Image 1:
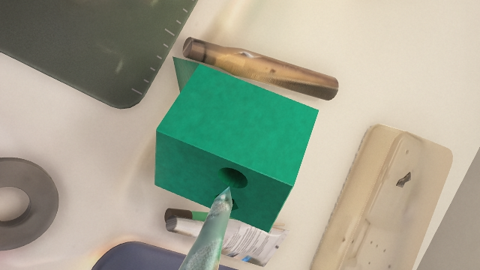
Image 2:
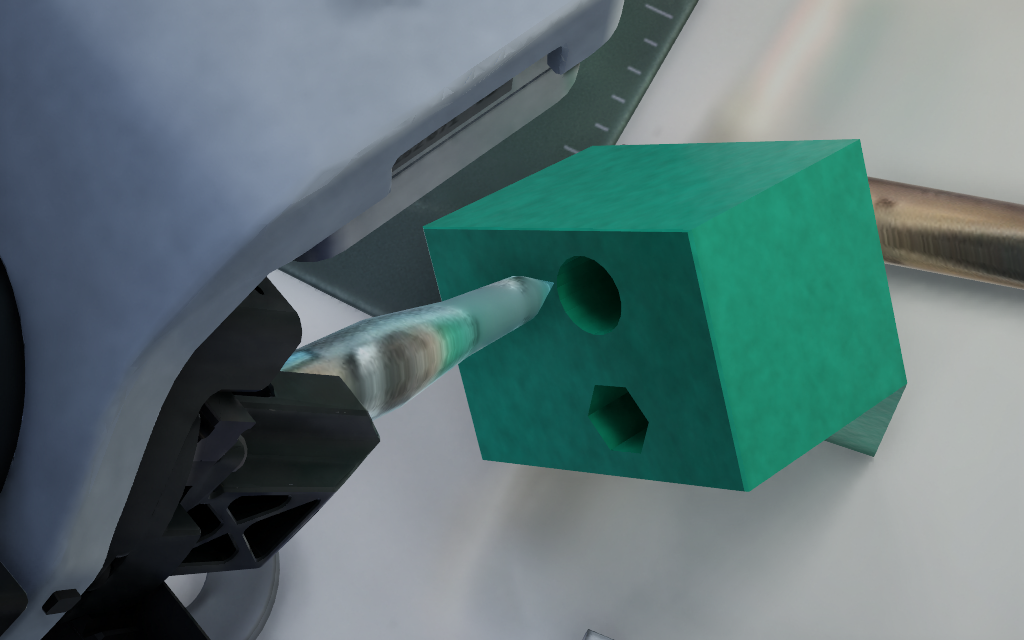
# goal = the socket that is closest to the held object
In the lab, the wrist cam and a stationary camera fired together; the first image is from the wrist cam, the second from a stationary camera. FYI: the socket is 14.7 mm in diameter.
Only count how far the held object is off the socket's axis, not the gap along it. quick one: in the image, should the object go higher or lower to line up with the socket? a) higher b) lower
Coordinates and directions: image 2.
b
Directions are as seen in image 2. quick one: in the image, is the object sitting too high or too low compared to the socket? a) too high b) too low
a
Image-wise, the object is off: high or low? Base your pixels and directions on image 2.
High
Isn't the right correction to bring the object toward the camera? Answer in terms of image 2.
No
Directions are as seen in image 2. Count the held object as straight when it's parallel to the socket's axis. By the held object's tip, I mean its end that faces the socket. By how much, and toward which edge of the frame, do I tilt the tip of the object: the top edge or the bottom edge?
2° toward the top edge
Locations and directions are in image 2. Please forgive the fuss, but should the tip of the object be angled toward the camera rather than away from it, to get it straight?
Yes
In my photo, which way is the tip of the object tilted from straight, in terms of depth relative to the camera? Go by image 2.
Away from the camera
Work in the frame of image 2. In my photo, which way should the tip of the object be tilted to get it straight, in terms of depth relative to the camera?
Toward the camera
